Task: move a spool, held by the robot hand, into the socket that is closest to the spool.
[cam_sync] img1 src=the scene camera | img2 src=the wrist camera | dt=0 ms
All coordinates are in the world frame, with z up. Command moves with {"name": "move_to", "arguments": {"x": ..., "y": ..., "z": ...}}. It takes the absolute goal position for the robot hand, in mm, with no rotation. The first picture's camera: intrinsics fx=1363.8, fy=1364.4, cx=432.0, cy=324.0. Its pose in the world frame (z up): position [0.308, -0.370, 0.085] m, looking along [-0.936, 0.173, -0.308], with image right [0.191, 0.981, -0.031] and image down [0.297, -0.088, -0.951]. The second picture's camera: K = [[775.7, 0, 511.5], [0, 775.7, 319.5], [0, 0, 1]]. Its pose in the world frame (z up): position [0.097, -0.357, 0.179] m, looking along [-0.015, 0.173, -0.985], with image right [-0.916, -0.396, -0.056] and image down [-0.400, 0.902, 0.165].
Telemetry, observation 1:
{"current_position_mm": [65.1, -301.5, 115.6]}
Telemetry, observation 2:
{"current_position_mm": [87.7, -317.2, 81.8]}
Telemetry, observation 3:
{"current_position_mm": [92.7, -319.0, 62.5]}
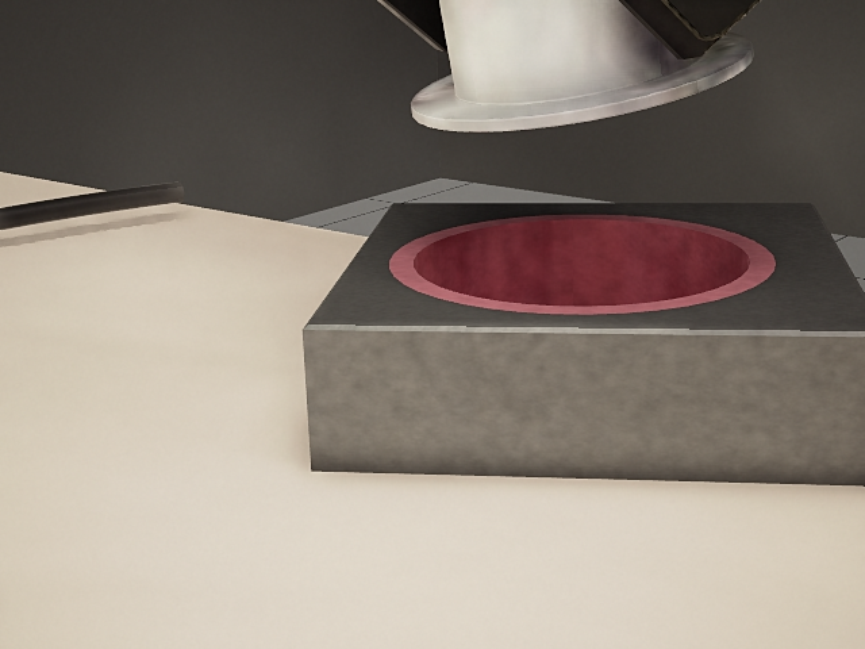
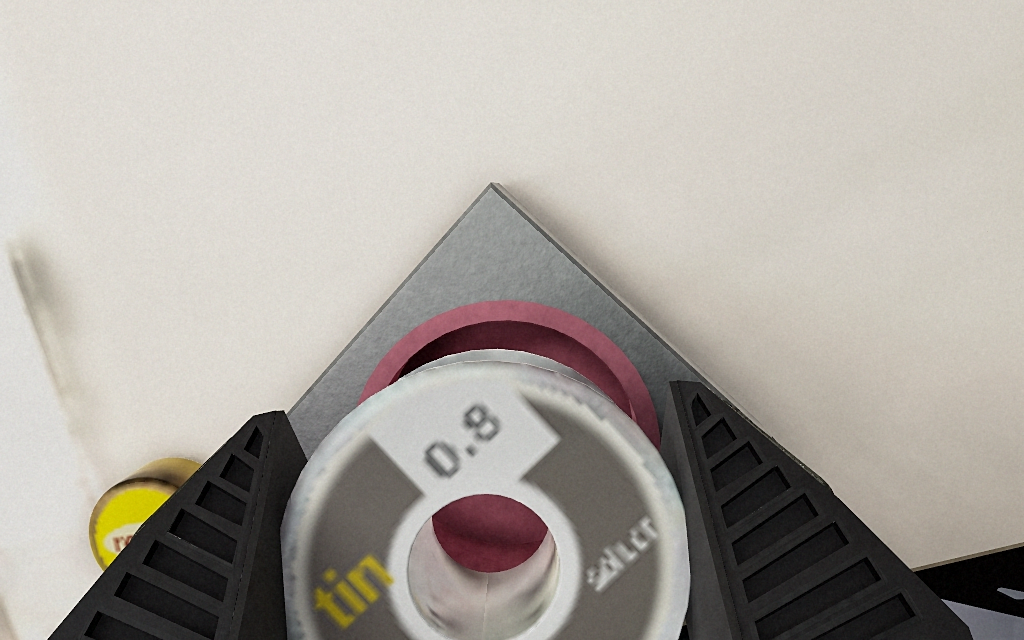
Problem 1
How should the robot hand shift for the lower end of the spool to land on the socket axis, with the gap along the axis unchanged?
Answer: {"name": "move_to", "arguments": {"x": 92.5, "y": -319.0, "z": 62.5}}

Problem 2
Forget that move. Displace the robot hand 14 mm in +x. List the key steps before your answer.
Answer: Now at [92.7, -319.0, 62.5]
Move by [14.0, 0.0, 0.0]
x: 92.7 + 14.0 = 106.7
y: -319.0 + 0.0 = -319.0
z: 62.5 + 0.0 = 62.5
Answer: {"name": "move_to", "arguments": {"x": 106.7, "y": -319.0, "z": 62.5}}

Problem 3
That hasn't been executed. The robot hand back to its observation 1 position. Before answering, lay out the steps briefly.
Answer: Now at [92.7, -319.0, 62.5]
Move by [-27.6, 17.5, 53.1]
x: 92.7 - 27.6 = 65.1
y: -319.0 + 17.5 = -301.5
z: 62.5 + 53.1 = 115.6
Answer: {"name": "move_to", "arguments": {"x": 65.1, "y": -301.5, "z": 115.6}}
